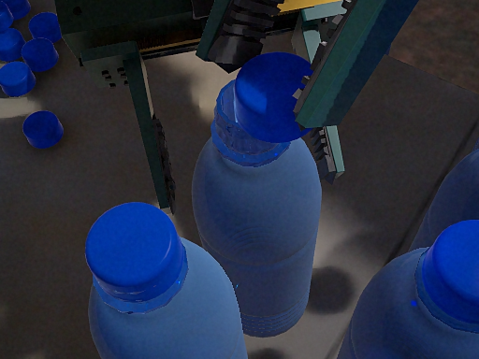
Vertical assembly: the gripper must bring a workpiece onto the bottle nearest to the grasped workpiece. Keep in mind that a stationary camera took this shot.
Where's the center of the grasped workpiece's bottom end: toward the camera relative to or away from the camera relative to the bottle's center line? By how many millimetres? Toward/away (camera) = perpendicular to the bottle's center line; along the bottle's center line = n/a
Toward, 5.3 mm

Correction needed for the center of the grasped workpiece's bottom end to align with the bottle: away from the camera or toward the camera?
Away

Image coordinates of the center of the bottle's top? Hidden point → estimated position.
x=250, y=101

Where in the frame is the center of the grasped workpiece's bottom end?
x=277, y=108

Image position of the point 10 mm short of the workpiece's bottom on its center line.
x=277, y=89

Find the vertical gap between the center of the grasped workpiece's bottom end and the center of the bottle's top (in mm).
1.9 mm

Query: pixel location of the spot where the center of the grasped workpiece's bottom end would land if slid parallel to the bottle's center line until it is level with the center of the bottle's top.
x=277, y=112
